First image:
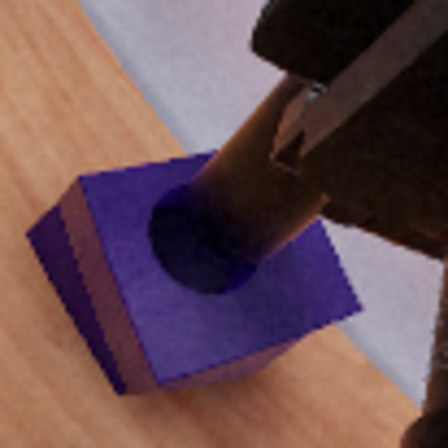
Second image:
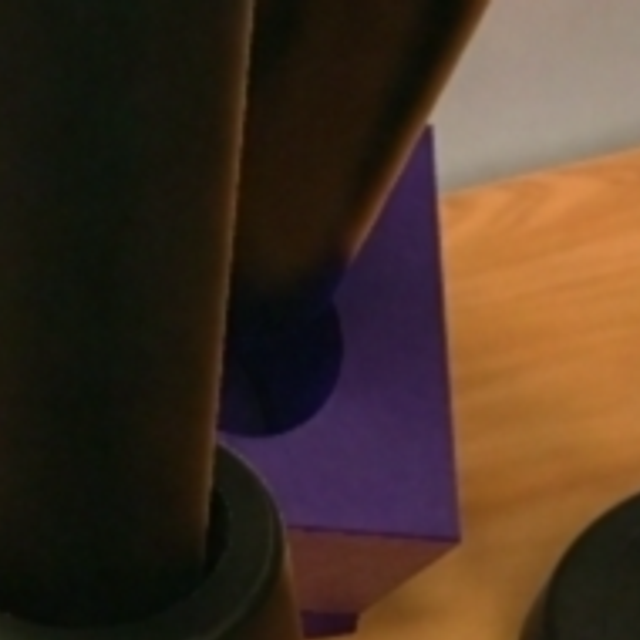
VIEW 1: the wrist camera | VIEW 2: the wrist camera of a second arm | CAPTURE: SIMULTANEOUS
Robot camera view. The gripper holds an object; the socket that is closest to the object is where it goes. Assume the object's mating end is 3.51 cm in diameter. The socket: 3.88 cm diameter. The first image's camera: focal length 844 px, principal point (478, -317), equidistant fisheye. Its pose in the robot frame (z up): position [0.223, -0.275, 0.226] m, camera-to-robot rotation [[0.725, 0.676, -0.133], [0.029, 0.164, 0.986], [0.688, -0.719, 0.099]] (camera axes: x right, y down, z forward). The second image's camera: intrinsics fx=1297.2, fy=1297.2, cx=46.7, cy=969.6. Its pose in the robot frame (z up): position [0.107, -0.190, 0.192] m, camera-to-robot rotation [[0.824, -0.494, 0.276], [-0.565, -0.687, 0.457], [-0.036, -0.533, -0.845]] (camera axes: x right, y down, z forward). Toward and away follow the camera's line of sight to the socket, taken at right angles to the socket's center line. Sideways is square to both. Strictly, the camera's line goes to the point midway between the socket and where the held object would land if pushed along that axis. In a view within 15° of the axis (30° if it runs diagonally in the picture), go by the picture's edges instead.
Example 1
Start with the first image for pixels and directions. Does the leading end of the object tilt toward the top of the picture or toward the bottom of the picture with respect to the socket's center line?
down
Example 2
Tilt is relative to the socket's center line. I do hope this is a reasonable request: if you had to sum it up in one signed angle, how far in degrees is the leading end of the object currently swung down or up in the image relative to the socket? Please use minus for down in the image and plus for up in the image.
-9°
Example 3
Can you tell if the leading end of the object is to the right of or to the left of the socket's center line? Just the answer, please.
right
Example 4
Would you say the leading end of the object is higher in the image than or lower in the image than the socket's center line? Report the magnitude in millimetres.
8 mm higher
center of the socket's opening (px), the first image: (206, 238)
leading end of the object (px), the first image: (233, 216)
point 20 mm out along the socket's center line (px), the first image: (228, 223)
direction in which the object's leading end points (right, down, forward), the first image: [-0.57, 0.76, 0.31]
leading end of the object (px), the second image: (238, 246)
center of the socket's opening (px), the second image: (239, 327)
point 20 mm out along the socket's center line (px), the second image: (293, 254)
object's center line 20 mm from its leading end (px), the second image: (278, 149)
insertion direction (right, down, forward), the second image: [-0.27, 0.09, 0.96]
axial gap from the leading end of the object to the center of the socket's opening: 9 mm
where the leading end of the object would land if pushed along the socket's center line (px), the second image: (217, 277)
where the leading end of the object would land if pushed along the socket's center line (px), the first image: (224, 222)
